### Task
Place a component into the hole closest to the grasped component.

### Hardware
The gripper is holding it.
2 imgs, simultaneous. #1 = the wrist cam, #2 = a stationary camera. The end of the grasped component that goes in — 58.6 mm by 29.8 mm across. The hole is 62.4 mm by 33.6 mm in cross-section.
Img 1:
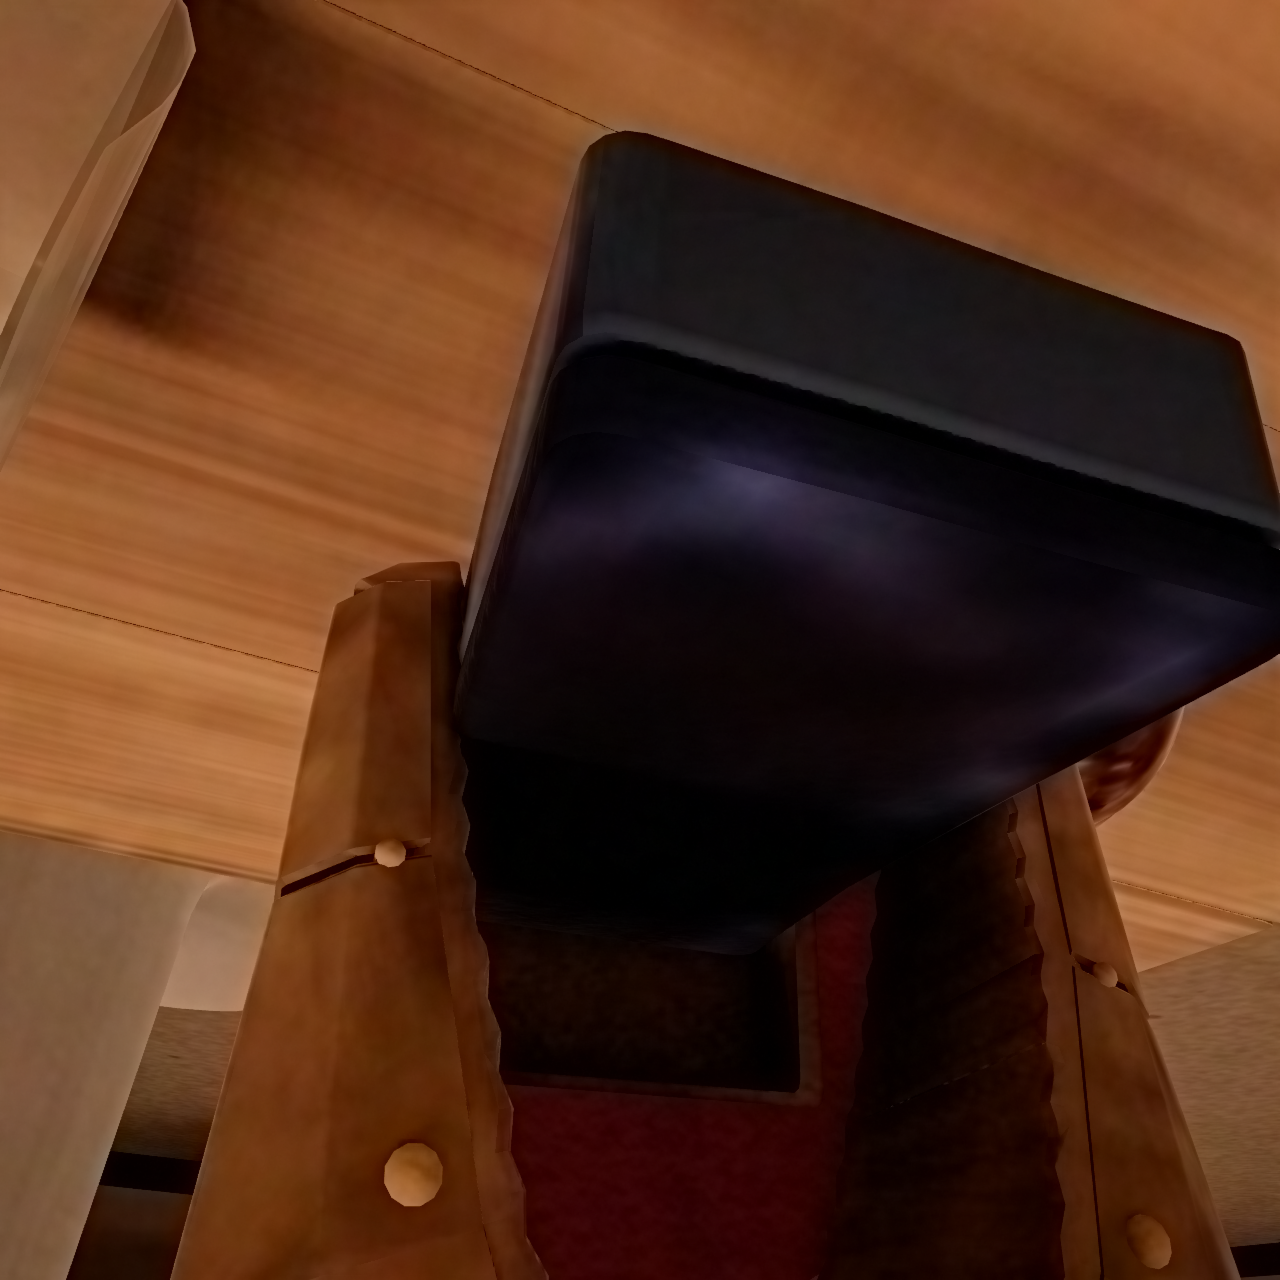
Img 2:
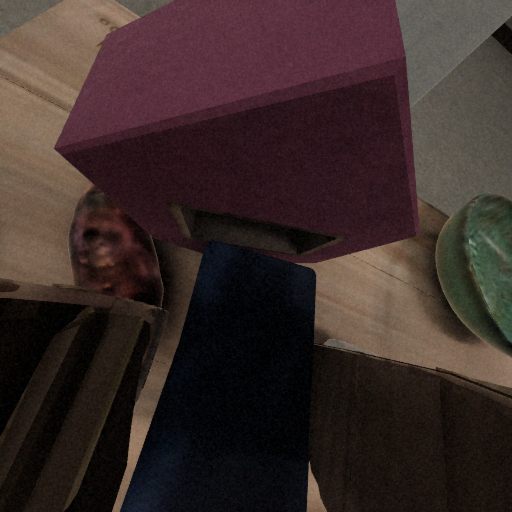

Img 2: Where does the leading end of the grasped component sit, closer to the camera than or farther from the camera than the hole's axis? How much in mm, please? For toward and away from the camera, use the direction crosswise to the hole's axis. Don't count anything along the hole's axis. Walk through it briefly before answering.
Img 2: leading end at (258,261), hole at (256,237)
Img 1: leading end at (588,849), hole at (613,972)
Let g be the gap along the axis, d the offset away from img 2's camera, and s the offset to the right in img 2
s ≈ 1.7 mm
In img 2 it looks 13.4 mm out along the axis: 0.94 g + 0.34 d = 13.4
In img 1 it looks 16.3 mm out along the axis: 0.32 g + 0.79 d - 0.53 s = 16.3
Solving: g = 7.5 mm, d = 18.7 mm
Answer: farther, 18.7 mm
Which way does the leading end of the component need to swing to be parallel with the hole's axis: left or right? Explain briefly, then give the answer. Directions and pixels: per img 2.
Leading end at (258,261)
50 mm back along its center line: (238,360)
If it were straight, that would be at (249,358)
The difference has a component of 10.7 px left
At about 2.05 px/mm, that's 10.7 / 2.05 = 5.2 mm
Its back end leans asin(5.2 / 50) = 6° that way, so its leading end points right
Answer: left
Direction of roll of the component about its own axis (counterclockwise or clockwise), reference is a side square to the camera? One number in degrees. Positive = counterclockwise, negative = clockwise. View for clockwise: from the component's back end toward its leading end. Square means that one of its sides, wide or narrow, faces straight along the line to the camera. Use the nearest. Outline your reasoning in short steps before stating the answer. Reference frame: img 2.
Across its leading end, its midline runs from (209,247) to (301,273)
Square to the camera, that would run from (210,252) to (306,271)
So it's rolled about 13° clockwise
Answer: -13
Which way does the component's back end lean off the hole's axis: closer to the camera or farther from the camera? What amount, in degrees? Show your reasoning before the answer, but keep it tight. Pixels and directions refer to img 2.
If it were straight, the component would be seen about 78° from end-on
It's seen about 71° from end-on
Its back end leans 78 - 71 = 7° closer to the camera, so its leading end points farther from the camera
Answer: closer, 7°
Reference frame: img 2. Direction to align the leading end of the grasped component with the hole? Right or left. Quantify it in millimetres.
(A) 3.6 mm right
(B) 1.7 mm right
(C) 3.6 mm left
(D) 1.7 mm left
D
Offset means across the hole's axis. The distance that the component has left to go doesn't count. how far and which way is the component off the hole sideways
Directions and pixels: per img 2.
1.7 mm right
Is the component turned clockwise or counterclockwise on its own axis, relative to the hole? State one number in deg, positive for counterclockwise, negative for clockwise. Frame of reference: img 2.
0
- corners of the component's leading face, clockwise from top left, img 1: (433,741), (747,793), (743,958), (405,913)
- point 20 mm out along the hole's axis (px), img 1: (630,932)
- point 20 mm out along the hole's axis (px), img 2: (253,280)
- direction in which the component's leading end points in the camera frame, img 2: [0.19, -0.92, 0.35]
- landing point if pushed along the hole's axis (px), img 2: (259,249)
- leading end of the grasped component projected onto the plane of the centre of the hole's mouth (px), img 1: (583,866)
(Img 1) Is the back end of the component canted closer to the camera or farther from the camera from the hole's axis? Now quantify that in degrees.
closer, 3°
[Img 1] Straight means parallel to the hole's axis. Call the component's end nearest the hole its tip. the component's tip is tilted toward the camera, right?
no
